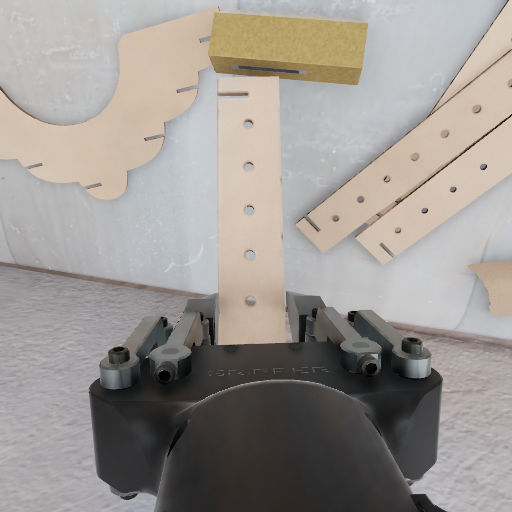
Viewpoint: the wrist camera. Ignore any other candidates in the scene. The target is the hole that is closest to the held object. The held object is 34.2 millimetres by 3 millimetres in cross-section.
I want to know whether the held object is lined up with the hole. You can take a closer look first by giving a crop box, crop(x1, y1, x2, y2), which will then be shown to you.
crop(70, 20, 360, 310)
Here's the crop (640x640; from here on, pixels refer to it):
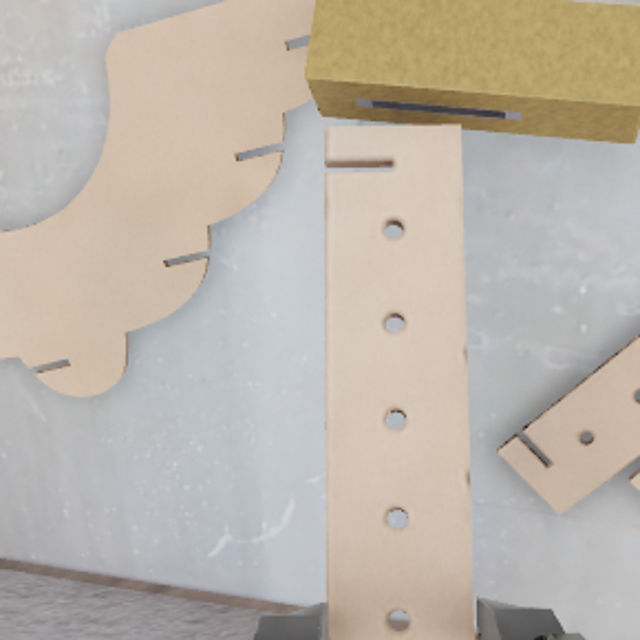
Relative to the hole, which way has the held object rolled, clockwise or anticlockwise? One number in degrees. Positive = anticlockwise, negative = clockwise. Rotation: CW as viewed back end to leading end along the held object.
-6
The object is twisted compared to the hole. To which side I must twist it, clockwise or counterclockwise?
Counterclockwise
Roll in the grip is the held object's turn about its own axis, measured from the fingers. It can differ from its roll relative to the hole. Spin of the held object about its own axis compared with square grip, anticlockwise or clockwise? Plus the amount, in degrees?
anticlockwise, 3°
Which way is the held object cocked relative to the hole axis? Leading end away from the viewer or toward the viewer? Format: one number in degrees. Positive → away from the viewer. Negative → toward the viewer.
+6
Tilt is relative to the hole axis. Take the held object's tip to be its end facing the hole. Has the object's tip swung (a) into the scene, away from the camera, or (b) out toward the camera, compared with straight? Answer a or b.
a
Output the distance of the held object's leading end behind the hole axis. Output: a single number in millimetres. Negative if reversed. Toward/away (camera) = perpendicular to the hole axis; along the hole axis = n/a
-3.6
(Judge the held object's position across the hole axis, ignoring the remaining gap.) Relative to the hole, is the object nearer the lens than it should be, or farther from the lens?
Nearer
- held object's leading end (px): (392, 128)
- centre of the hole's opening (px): (437, 109)
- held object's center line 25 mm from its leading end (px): (394, 222)
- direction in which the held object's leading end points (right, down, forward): [-0.02, -0.99, 0.15]
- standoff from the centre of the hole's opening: 8.7 mm
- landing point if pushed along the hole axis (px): (397, 95)
